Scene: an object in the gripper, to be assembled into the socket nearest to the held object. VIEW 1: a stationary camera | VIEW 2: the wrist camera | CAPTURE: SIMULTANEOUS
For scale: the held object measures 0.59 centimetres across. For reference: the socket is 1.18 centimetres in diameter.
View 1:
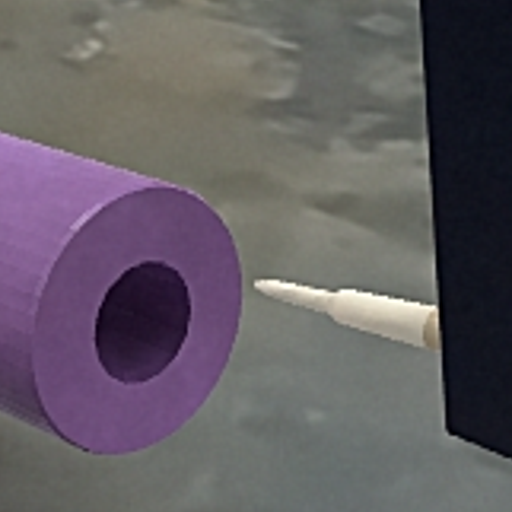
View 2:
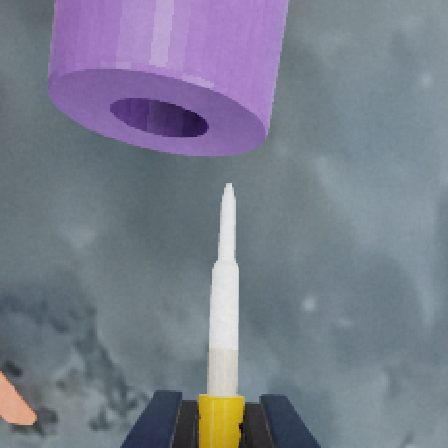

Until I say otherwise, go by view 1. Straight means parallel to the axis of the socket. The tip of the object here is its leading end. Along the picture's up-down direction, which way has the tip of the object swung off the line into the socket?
Downward
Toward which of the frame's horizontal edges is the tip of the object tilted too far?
Toward the bottom edge
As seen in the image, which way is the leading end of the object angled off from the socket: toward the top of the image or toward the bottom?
bottom
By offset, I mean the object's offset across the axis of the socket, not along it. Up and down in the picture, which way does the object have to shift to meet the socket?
Down
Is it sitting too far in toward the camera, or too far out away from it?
Too far out away from it
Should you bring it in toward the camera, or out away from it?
In toward the camera
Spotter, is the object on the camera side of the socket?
No
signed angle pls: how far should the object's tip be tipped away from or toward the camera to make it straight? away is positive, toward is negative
+5°
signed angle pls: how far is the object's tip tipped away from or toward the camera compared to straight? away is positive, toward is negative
-5°
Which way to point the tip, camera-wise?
Away from the camera.
